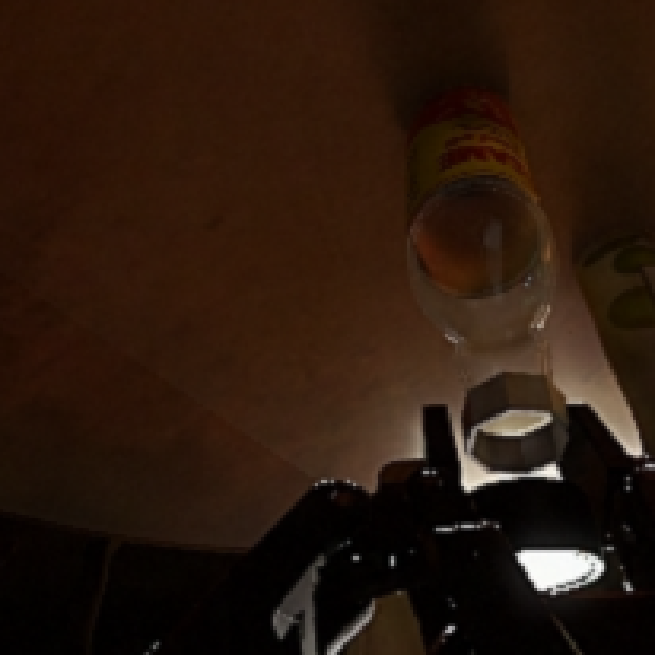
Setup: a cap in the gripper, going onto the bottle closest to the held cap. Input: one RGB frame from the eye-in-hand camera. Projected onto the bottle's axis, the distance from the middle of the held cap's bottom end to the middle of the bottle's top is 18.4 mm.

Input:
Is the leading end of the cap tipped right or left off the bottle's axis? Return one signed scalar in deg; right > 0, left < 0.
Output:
0

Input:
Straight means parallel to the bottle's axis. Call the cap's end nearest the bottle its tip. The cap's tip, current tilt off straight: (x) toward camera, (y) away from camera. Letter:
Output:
x

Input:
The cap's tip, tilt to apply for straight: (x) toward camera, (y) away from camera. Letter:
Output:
y
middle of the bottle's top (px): (519, 444)
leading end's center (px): (516, 506)
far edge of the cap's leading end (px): (521, 531)
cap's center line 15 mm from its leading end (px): (526, 567)
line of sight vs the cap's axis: 68°
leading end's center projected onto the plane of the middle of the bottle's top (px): (506, 447)
